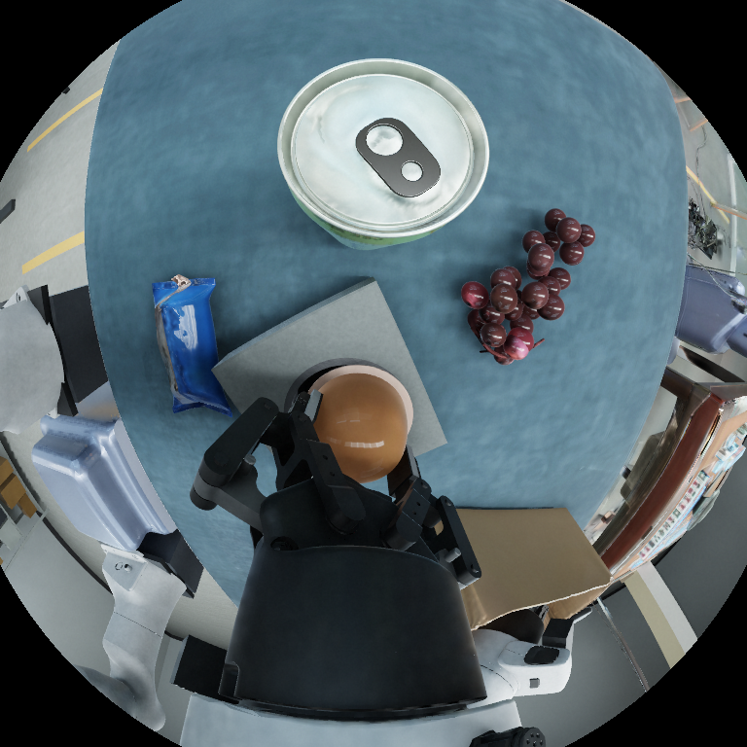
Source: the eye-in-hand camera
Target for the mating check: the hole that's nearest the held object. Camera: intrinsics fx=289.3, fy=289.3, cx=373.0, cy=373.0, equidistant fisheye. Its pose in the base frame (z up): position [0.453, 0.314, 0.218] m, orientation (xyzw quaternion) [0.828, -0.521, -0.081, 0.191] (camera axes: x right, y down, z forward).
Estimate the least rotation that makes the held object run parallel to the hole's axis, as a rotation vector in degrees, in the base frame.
[3, -2, 0]
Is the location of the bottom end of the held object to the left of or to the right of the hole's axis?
Right
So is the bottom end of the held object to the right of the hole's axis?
Yes
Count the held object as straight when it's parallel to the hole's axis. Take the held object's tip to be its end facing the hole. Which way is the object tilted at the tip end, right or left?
Right
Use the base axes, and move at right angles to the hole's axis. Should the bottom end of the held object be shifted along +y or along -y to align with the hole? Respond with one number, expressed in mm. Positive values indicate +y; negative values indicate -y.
+5.5
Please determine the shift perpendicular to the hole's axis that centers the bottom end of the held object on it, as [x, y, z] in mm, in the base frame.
[-6.4, 5.5, 0.0]
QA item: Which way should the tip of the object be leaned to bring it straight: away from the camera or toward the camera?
The tip should be leaned 3° toward the camera.
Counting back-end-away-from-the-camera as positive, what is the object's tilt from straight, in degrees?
-3 degrees
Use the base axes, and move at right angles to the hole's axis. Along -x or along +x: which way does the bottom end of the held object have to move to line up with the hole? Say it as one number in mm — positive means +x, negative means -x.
-6.4
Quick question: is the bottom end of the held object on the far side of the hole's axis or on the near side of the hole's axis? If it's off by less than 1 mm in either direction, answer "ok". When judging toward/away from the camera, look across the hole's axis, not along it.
Near side
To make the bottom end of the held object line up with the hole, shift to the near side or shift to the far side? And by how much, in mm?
3.6 mm to the far side
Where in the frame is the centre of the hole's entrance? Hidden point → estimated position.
(347, 418)
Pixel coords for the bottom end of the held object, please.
(357, 416)
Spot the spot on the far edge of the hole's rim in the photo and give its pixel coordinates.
(348, 461)
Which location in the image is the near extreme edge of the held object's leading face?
(358, 364)
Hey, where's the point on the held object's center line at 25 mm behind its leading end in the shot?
(357, 435)
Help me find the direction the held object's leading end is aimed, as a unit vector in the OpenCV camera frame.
[-0.04, -0.36, 0.93]
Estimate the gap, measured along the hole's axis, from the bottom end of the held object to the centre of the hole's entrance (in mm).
3.8
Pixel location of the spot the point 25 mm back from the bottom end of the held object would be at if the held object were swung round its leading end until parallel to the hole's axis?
(358, 437)
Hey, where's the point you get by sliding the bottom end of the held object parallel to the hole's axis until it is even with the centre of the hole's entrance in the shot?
(357, 414)
